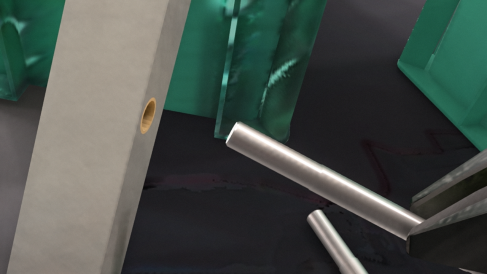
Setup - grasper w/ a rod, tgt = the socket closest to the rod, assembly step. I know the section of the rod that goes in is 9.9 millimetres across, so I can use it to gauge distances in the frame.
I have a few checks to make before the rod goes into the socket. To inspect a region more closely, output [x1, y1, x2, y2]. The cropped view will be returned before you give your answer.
[120, 10, 350, 240]
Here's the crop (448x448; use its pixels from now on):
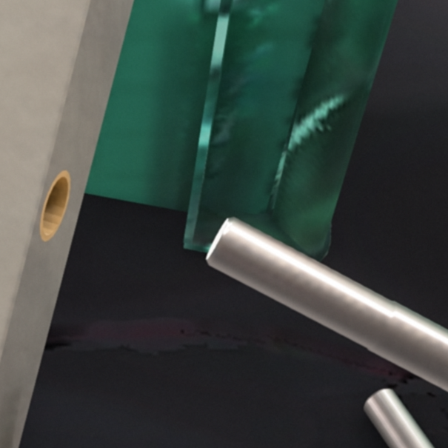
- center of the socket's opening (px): [55, 205]
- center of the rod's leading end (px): [216, 238]
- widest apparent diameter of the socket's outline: 61 px
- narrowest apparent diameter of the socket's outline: 19 px
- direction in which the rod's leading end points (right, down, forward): [-0.88, -0.46, -0.12]
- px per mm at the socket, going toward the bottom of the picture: 5.3
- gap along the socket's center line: 30.9 mm
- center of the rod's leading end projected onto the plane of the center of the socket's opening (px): [59, 190]

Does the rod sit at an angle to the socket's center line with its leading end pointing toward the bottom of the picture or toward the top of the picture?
up

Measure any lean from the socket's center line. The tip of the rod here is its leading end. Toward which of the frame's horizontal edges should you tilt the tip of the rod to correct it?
Toward the bottom edge

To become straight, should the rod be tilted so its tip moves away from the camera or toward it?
It should be tilted so its tip moves away from the camera.
